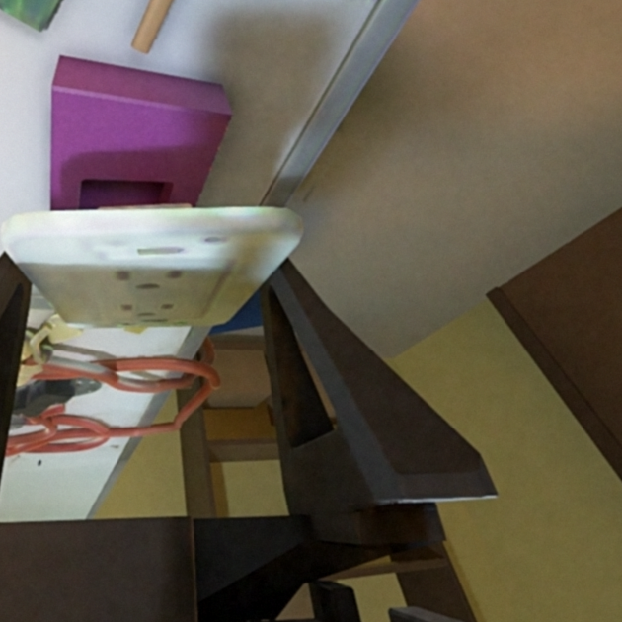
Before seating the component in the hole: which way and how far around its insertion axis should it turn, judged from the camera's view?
clockwise 11°
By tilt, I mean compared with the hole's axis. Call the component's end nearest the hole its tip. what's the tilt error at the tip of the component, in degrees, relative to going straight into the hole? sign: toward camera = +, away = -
+14°
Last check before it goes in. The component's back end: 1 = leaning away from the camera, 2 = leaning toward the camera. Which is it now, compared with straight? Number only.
1
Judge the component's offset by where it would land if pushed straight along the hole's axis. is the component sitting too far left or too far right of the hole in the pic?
too far right
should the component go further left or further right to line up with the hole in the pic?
further left
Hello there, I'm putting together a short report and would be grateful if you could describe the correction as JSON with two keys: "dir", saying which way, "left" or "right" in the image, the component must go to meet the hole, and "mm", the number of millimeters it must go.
{"dir": "left", "mm": 11}
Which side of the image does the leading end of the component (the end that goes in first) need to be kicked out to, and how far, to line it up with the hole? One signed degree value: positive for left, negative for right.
3°
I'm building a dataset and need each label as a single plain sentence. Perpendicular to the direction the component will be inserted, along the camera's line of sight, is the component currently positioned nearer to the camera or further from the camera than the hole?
It is positioned nearer to the camera.
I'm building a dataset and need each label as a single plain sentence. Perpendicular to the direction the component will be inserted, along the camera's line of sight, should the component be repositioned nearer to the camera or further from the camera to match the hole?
It should be repositioned further from the camera.
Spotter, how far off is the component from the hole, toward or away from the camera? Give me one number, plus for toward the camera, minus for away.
+6 mm
